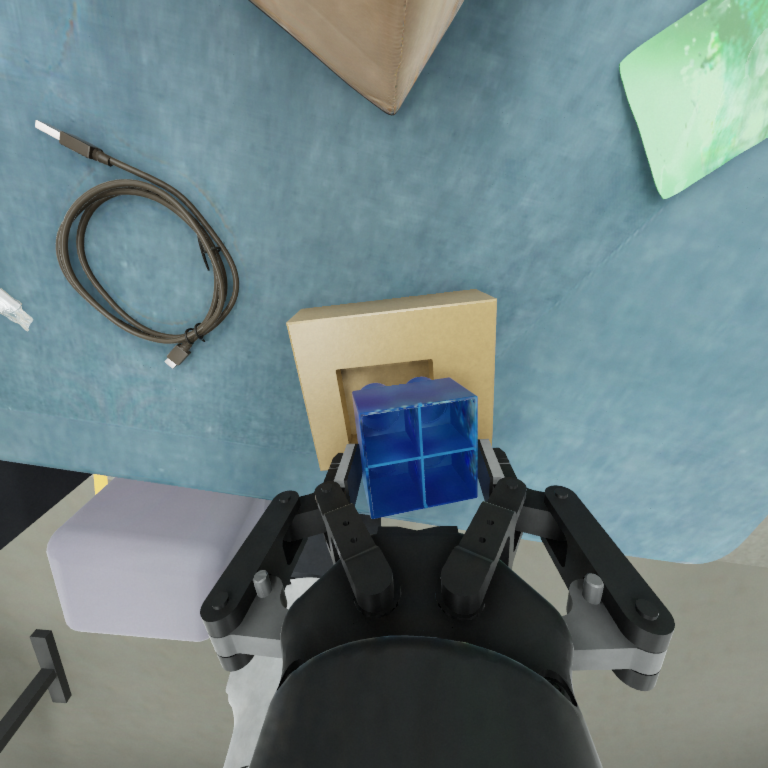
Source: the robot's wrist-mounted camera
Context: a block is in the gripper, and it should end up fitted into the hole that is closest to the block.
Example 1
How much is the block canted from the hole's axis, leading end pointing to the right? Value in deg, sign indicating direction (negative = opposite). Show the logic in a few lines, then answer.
Leading end at (398, 418)
50 mm back along its center line: (418, 451)
If it were straight, that would be at (404, 461)
The difference has a component of 15.0 px to the right
At about 1.76 px/mm, that's 15.0 / 1.76 = 8.5 mm
Its rear end leans asin(8.5 / 50) = 10° that way, so its leading end points to the left
Answer: -10

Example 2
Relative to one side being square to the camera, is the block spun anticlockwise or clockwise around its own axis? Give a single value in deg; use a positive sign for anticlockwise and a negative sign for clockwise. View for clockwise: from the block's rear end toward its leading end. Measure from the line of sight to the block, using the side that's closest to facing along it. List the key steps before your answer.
Across its leading end, its midline runs from (358, 424) to (436, 412)
Square to the camera, that would run from (363, 438) to (432, 397)
So it's rolled about 24° clockwise
Answer: -24

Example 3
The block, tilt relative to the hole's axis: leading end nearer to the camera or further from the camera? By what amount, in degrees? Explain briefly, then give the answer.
Leading end at (398, 418)
50 mm back along its center line: (418, 451)
If it were straight, that would be at (404, 461)
The difference has a component of 7.7 px nearer to the camera
At about 1.45 px/mm, that's 7.7 / 1.45 = 5.3 mm
Its rear end leans asin(5.3 / 50) = 6° that way, so its leading end points further from the camera
Answer: further, 6°

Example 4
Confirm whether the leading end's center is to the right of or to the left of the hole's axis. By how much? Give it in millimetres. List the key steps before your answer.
Leading end at (398, 418), hole at (388, 407)
Gap along the axis ≈ 6.7 mm
Pushed straight in, it lands at (397, 413)
Its miss has a component of 8.2 px to the right
Scale that way ≈ 1.38 px/mm
Offset = 8.2 / 1.38 = 5.9 mm
Answer: right, 5.9 mm

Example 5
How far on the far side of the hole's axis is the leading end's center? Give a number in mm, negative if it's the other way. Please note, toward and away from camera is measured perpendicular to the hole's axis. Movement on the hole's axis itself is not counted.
5.7

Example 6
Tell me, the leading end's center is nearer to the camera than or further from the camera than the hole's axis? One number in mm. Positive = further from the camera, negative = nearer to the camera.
5.7

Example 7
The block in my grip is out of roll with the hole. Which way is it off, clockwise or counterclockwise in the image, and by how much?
Clockwise, by 2°.

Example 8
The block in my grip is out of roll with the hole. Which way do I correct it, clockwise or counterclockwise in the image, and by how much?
Counterclockwise, by 2°.

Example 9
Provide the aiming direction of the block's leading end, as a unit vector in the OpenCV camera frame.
[-0.18, -0.28, 0.94]

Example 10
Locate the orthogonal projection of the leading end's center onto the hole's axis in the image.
(389, 412)

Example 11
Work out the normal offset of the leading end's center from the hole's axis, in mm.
8.2 mm
